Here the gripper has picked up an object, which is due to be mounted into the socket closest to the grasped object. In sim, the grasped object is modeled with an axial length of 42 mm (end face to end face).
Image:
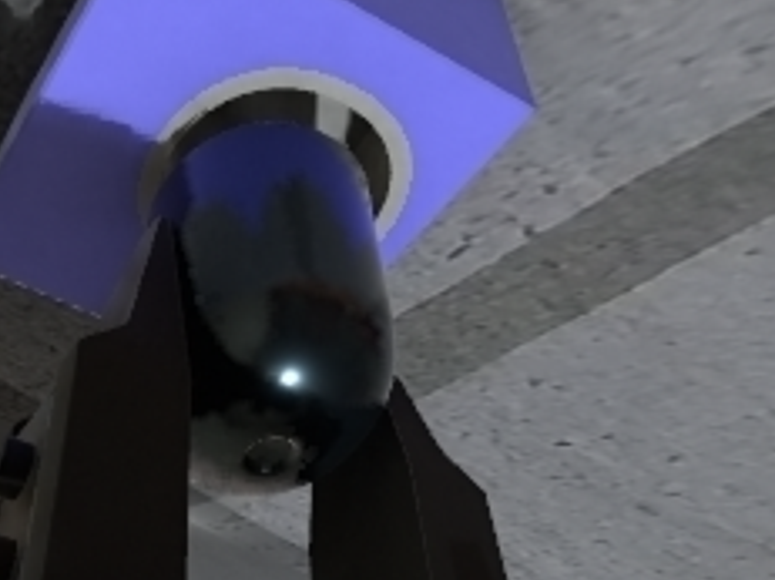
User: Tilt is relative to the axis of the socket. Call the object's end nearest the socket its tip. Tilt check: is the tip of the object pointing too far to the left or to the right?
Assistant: left
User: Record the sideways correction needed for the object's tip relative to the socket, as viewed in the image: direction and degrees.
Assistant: Right, 6°
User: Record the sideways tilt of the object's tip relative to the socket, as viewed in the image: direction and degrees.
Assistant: Left, 6°
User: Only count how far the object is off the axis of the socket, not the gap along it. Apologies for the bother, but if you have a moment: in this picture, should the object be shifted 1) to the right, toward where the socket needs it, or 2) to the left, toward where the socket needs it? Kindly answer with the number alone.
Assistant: 1
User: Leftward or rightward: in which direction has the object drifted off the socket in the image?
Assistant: Leftward
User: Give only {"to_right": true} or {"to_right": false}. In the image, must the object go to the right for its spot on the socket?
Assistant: {"to_right": true}
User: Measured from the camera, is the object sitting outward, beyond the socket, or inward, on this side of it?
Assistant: Inward
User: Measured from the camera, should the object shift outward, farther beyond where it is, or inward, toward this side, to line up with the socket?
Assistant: Outward
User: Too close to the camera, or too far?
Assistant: Too close.
